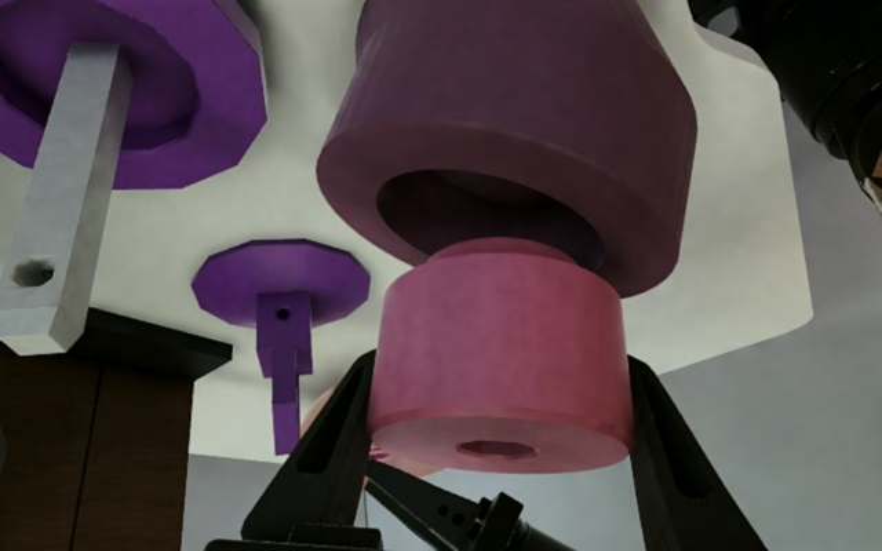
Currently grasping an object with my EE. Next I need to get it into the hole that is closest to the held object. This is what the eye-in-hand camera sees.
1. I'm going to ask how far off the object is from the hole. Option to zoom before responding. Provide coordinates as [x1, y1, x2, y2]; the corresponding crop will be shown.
[250, 0, 770, 520]
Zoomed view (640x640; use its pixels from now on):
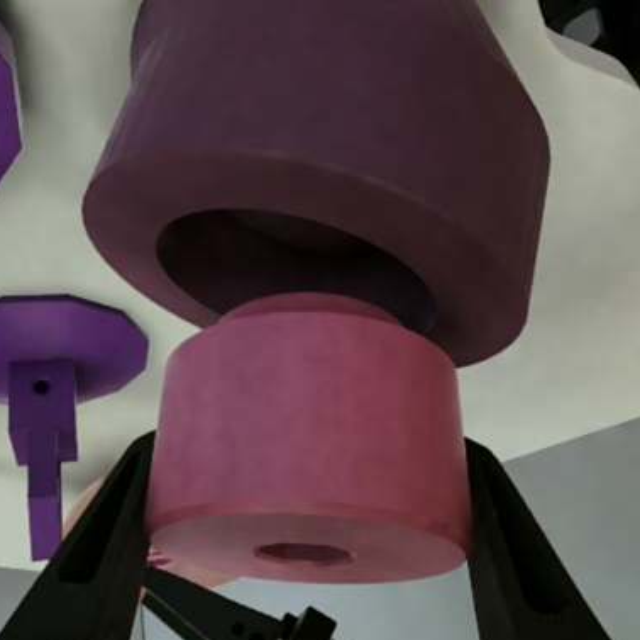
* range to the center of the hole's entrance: 18.1 cm
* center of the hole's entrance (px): (291, 290)
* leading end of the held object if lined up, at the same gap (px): (280, 328)
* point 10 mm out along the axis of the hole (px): (281, 323)
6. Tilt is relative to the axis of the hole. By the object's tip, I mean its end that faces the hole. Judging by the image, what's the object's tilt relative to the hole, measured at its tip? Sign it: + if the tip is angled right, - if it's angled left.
-12°
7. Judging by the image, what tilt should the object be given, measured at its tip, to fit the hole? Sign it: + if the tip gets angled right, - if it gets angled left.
12°
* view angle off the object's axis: 61 degrees
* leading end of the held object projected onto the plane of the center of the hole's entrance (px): (318, 308)
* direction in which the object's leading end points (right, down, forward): [0.07, -0.87, 0.49]
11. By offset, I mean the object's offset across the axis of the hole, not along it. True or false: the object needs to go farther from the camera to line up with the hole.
False
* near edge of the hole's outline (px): (306, 218)
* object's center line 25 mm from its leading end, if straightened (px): (285, 432)
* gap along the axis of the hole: 11.3 mm
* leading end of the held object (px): (308, 345)
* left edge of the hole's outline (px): (156, 253)
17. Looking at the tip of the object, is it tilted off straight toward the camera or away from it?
Away
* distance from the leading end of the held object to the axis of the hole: 11.3 mm
